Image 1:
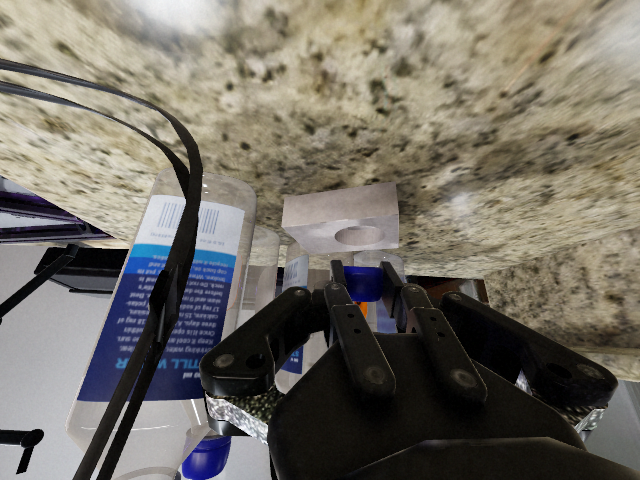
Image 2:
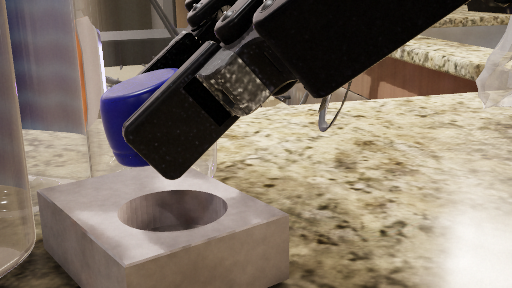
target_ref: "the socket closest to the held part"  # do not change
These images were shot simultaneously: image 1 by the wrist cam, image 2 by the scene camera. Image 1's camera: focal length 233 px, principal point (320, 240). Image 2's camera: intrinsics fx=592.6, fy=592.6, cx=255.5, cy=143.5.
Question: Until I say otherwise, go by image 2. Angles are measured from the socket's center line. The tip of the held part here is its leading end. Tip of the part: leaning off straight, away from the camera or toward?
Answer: Away
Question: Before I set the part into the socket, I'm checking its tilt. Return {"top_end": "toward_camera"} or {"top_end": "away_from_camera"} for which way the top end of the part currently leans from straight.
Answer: {"top_end": "toward_camera"}
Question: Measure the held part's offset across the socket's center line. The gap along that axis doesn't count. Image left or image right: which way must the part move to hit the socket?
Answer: Image right
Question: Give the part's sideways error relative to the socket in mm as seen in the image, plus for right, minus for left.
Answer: -1.7 mm
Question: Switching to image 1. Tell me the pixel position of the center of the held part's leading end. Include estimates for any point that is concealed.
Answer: (360, 266)
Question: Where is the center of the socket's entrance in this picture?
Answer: (359, 236)
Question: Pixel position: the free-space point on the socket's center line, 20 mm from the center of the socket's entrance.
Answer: (360, 263)
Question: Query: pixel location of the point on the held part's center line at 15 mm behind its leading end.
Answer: (360, 288)
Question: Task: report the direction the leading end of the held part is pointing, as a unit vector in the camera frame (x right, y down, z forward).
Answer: [0.04, -0.99, 0.10]
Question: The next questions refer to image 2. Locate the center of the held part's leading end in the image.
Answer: (163, 147)
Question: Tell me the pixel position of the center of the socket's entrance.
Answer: (173, 208)
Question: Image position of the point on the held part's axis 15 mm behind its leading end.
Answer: (147, 104)
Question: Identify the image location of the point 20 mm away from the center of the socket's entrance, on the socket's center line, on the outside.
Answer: (169, 151)
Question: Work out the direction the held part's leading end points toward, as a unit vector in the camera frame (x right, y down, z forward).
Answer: [0.28, 0.89, 0.35]
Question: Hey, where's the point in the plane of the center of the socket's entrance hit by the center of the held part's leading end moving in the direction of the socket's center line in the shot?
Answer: (167, 210)
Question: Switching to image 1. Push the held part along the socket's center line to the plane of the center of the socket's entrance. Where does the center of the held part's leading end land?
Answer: (359, 237)
